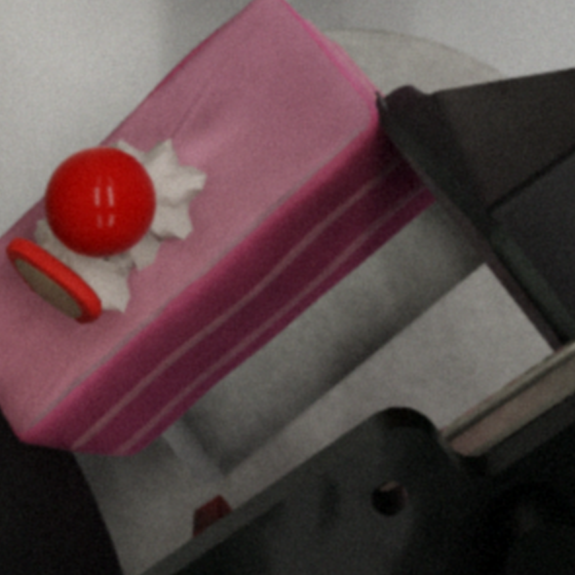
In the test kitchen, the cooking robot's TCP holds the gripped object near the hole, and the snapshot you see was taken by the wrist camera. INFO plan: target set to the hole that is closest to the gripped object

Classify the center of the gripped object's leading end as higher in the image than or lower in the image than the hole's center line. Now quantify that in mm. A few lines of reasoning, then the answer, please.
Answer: Leading end at (237, 259), hole at (302, 312)
Gap along the axis ≈ 42.0 mm
Pushed straight in, it lands at (313, 325)
Its miss has a component of 13.8 px down in the image
Scale that way ≈ 5.28 px/mm
Offset = 13.8 / 5.28 = 2.6 mm
=> Lower, 2.6 mm
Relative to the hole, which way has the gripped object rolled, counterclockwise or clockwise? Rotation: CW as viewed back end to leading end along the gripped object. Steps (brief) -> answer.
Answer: Across its leading end, its midline runs from (84, 399) to (396, 113)
Matched to the hole, that would run from (88, 405) to (391, 108)
So it's rolled about 2° clockwise
=> Clockwise
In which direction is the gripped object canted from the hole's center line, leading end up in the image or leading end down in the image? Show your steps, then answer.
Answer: Leading end at (237, 259)
30 mm back along its center line: (149, 229)
If it were straight, that would be at (163, 195)
The difference has a component of 31.4 px down in the image
At about 6.97 px/mm, that's 31.4 / 6.97 = 4.5 mm
Its back end leans asin(4.5 / 30) = 9° that way, so its leading end points up in the image
=> Up
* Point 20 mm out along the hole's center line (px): (268, 283)
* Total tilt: 10 deg
